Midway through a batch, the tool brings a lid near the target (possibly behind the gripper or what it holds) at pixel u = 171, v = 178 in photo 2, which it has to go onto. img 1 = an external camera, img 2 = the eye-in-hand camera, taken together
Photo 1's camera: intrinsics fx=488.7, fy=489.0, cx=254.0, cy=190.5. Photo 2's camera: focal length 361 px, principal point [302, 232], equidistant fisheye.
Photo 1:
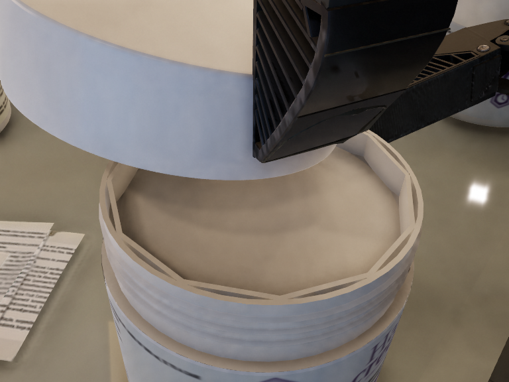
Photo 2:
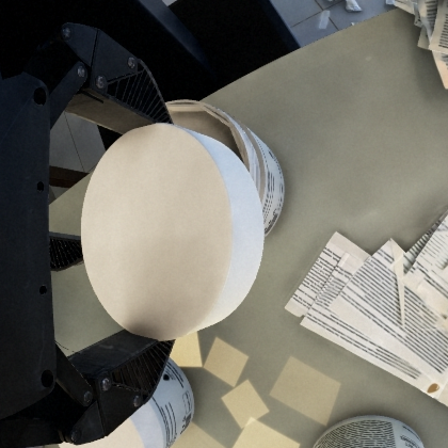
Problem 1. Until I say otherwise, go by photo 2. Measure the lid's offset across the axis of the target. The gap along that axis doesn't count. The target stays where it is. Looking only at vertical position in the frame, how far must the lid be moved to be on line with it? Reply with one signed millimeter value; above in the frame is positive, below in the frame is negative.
+28.1 mm

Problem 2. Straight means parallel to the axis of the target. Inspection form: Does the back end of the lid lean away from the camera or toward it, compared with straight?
The back end leans 12.7° away from the camera.

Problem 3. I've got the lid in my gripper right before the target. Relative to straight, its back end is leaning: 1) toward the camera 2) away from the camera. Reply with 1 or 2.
2

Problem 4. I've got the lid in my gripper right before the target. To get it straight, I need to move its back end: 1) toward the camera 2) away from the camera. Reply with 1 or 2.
1

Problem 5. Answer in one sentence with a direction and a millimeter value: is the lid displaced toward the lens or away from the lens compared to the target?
It is displaced 17.4 mm toward the lens.

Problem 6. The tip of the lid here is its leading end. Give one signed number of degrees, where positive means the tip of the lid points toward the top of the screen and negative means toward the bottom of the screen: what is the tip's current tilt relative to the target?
1.8

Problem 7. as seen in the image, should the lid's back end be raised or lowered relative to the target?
it should be raised.
